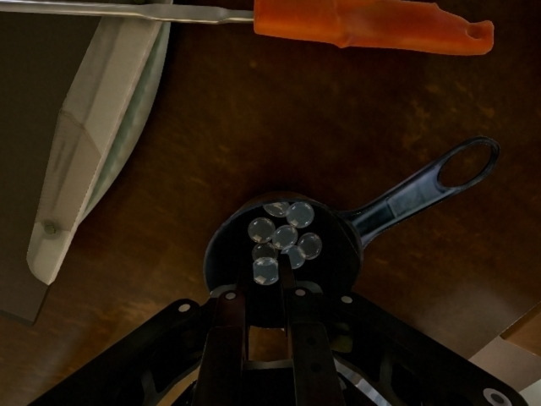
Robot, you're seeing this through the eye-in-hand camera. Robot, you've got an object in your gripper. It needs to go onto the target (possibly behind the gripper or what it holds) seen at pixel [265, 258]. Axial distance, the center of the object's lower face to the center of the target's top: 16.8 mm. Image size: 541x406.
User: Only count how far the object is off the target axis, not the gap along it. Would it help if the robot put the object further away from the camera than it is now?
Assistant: Yes
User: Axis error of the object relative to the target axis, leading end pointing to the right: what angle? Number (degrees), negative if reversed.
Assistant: 1
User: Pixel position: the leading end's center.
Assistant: x=265, y=267
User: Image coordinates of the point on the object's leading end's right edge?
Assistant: x=280, y=266
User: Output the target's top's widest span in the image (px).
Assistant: 16
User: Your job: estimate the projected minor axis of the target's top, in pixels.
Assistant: 14
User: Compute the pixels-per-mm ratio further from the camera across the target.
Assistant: 1.2
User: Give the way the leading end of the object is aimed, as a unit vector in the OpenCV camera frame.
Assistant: [-0.03, -0.36, 0.93]
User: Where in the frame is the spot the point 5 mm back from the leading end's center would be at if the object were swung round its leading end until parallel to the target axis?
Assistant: x=266, y=272
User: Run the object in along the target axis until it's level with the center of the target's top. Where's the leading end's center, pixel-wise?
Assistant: x=265, y=252
